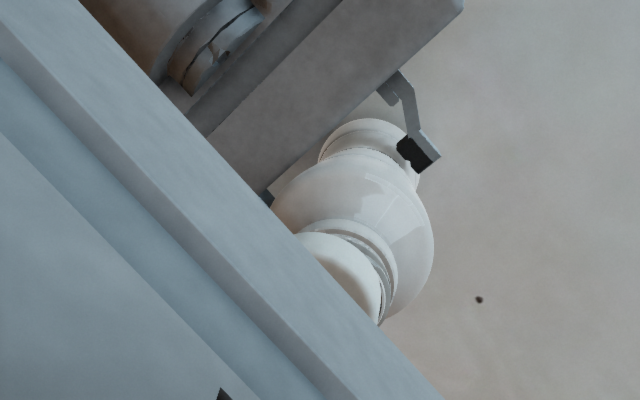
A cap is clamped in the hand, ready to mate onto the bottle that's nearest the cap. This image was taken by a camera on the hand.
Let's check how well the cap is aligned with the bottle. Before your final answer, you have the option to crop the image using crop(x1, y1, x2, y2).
crop(160, 150, 410, 400)
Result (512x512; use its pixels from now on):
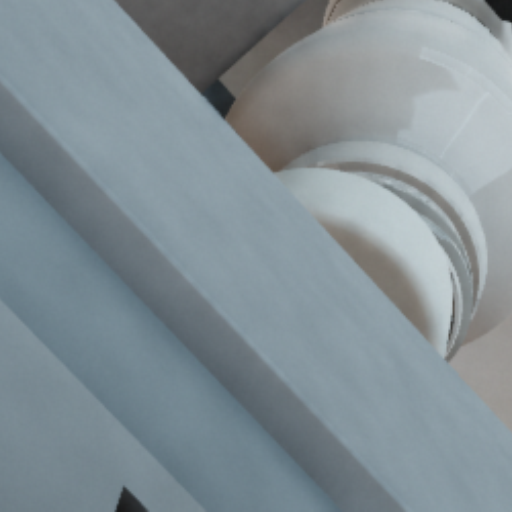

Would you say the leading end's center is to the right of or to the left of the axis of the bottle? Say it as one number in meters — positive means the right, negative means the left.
-0.0049

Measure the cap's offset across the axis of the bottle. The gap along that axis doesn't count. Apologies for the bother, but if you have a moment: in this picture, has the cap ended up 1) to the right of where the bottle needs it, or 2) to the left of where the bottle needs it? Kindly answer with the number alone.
2

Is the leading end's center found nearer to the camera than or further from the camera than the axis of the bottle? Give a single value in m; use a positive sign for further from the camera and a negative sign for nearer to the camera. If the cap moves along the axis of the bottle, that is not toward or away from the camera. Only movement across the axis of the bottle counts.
-0.0027

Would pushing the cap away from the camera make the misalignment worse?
No
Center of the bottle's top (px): (350,305)
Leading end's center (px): (320,289)
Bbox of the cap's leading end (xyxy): [195, 166, 452, 404]
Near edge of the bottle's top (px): (382,208)
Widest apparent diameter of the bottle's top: 221 px
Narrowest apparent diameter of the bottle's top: 193 px
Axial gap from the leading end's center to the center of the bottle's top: 0.0032 m
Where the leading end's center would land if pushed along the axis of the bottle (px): (324,279)
